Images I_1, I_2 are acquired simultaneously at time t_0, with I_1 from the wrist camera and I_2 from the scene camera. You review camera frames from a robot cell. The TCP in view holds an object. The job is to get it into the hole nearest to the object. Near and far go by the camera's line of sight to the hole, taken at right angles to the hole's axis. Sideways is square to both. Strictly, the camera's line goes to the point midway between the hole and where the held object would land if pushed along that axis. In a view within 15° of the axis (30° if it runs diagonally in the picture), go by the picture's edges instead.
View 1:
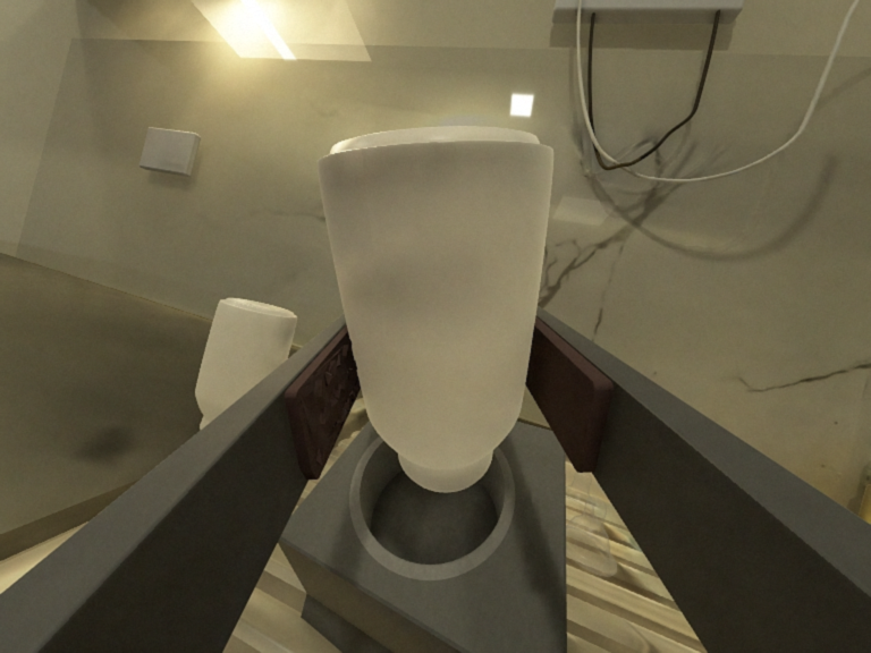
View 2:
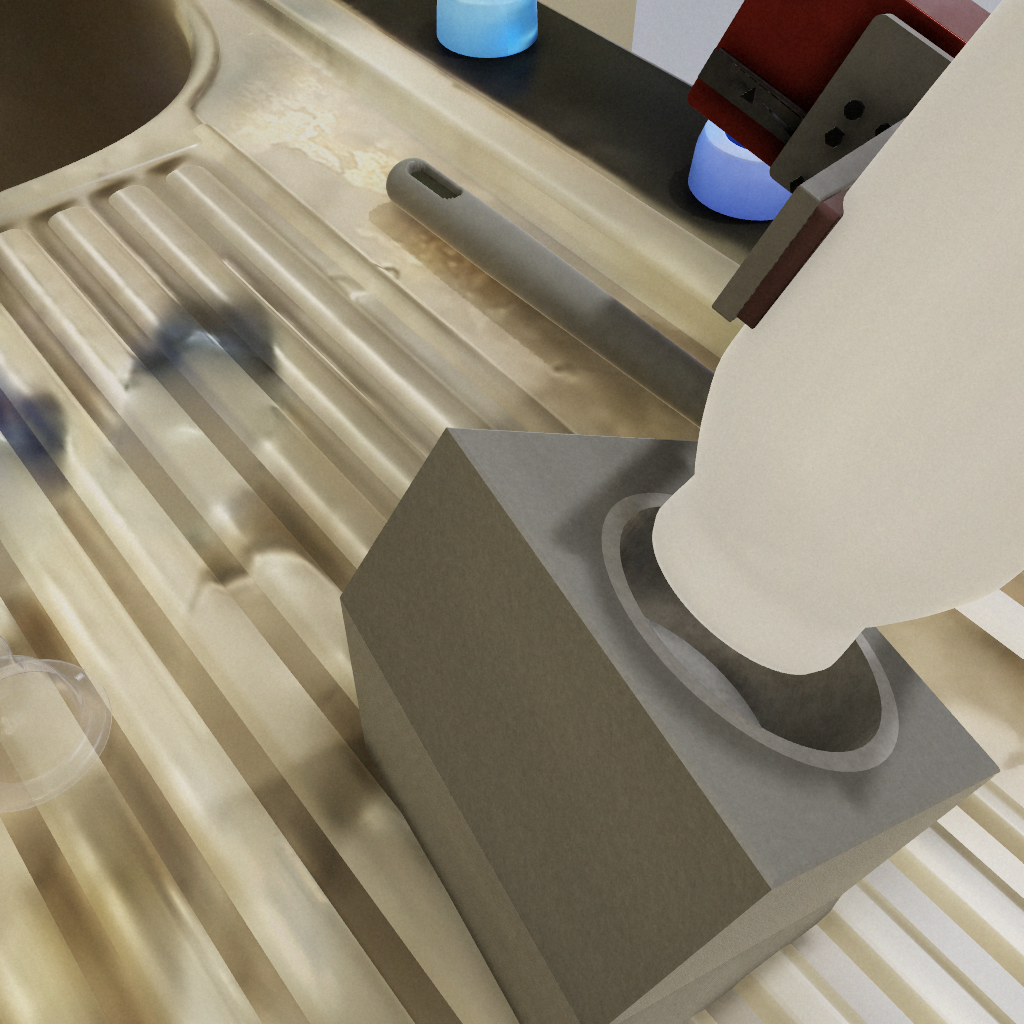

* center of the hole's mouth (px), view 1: [432, 476]
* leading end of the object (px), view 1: [445, 448]
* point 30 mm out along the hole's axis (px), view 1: [429, 419]
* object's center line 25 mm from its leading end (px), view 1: [443, 400]
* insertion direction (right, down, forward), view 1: [0.03, 0.89, 0.46]
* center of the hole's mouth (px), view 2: [752, 618]
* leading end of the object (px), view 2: [740, 588]
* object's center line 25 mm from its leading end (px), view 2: [843, 481]
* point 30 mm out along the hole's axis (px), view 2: [869, 495]
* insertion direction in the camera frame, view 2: [-0.50, 0.70, 0.51]
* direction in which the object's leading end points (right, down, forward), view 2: [-0.51, 0.69, 0.52]
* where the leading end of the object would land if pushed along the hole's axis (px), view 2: [716, 614]
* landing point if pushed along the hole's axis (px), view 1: [445, 459]
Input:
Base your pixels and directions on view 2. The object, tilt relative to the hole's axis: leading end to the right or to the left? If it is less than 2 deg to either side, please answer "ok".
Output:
ok
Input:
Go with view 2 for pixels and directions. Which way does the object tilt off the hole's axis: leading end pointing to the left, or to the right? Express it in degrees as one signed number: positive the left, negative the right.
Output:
+1
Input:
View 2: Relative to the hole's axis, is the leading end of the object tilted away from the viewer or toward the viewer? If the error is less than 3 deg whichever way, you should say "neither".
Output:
neither
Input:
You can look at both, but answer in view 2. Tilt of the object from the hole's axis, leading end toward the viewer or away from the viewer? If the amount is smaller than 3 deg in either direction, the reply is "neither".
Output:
neither
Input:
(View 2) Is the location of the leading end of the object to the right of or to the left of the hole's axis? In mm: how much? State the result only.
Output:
left, 4.9 mm
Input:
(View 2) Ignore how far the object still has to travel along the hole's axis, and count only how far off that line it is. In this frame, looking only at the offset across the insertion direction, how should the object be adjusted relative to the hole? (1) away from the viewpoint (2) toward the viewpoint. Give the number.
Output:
1
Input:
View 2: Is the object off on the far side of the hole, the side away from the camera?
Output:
No
